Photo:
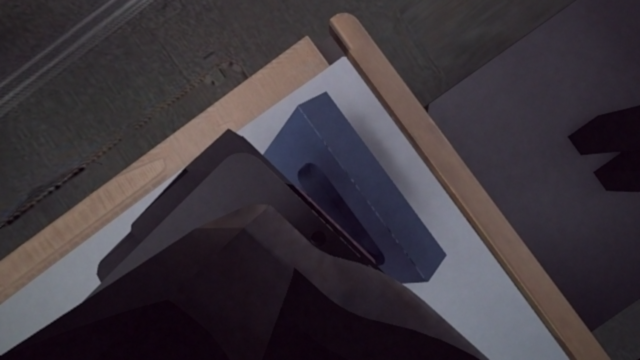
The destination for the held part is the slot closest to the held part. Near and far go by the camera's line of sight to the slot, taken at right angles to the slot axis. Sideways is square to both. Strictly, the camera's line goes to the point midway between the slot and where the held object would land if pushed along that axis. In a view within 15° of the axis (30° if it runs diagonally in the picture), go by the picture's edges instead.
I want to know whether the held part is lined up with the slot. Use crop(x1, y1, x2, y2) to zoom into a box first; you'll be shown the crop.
crop(230, 100, 450, 320)
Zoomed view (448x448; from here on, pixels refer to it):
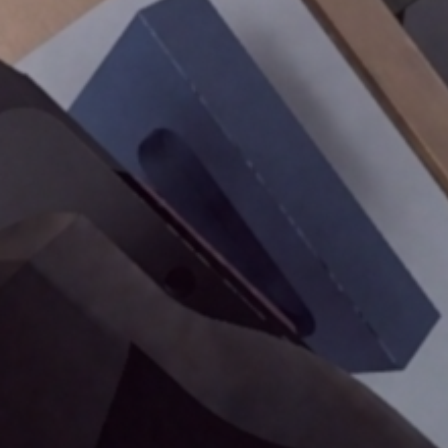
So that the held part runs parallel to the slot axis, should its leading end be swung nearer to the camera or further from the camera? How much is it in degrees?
Further, 7°
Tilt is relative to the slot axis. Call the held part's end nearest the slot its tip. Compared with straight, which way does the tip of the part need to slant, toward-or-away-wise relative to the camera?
Away from the camera
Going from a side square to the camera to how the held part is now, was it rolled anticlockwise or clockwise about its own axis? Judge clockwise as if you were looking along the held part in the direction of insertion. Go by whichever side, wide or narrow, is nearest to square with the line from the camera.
Clockwise
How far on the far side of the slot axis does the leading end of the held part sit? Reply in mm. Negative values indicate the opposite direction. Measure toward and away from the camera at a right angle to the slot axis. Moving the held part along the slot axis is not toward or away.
0.0
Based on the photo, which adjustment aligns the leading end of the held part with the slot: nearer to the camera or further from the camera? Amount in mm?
0.0 mm
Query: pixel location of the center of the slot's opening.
[222, 237]
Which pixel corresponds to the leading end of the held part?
[205, 253]
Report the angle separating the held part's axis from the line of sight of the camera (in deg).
68°
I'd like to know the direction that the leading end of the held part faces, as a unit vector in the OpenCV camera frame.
[0.59, -0.66, 0.46]
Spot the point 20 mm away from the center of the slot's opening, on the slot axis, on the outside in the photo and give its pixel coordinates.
[178, 275]
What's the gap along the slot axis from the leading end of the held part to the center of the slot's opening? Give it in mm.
8.5 mm
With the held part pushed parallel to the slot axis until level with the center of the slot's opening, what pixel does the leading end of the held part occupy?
[222, 237]
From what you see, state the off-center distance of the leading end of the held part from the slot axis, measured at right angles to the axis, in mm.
0.3 mm
